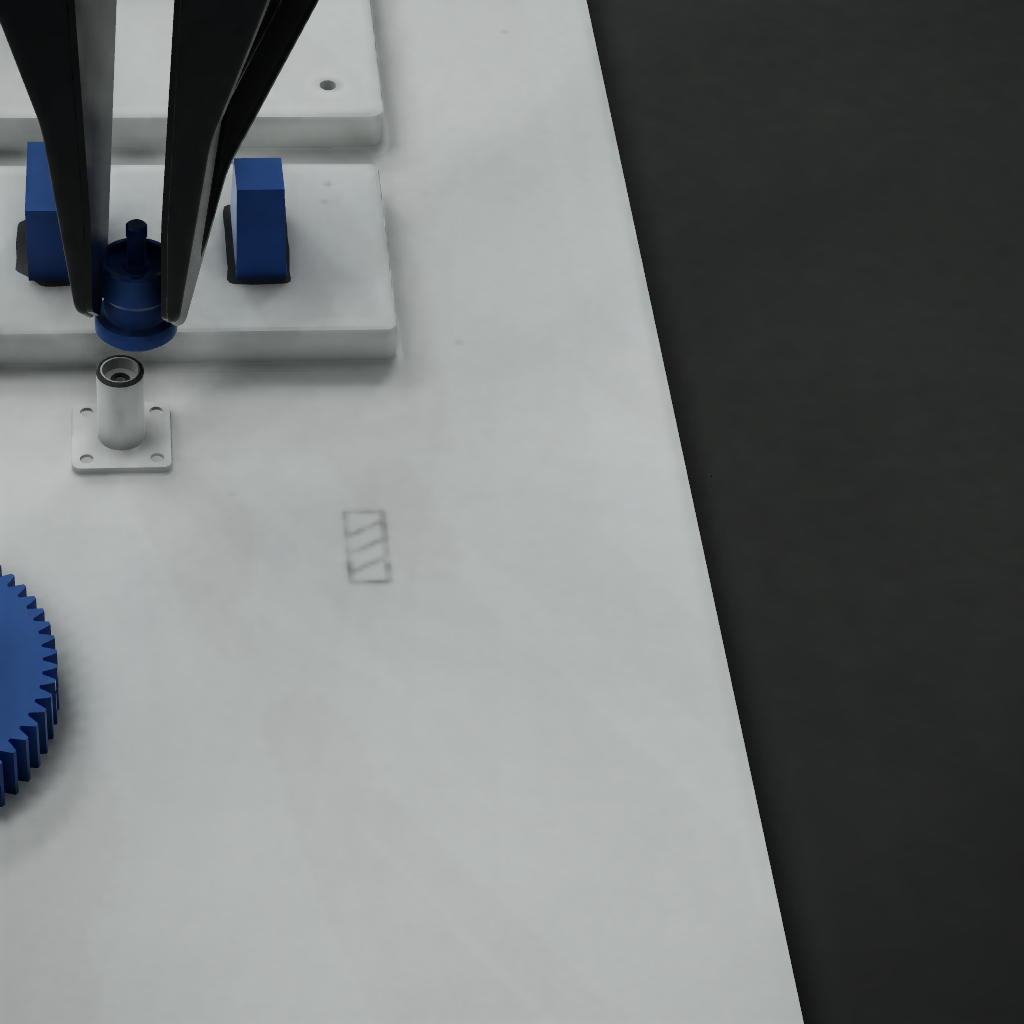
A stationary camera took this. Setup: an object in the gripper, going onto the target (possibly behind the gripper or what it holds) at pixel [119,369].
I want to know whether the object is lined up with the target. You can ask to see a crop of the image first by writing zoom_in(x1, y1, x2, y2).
zoom_in(0, 170, 290, 460)
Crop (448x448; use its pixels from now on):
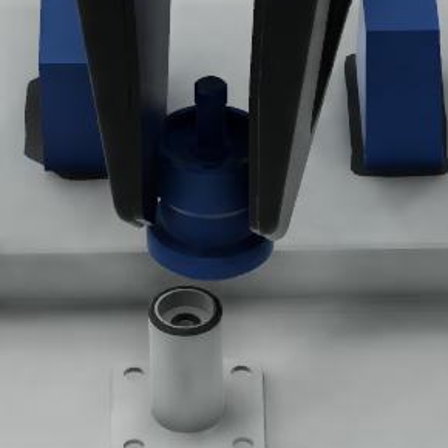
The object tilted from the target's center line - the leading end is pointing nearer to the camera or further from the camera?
nearer
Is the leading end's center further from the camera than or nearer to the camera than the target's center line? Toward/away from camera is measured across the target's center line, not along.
further
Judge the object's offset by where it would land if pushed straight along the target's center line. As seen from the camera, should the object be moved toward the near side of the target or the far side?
near
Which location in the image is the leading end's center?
[210, 244]
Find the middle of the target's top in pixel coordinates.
[185, 308]
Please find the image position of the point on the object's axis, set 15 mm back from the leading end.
[210, 136]
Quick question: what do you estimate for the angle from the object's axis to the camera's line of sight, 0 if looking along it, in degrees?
53°
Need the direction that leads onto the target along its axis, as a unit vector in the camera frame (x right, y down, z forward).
[-0.07, 0.72, 0.69]
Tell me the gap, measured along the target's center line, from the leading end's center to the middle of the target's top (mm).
7 mm
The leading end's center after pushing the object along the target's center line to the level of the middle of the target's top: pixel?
[211, 292]
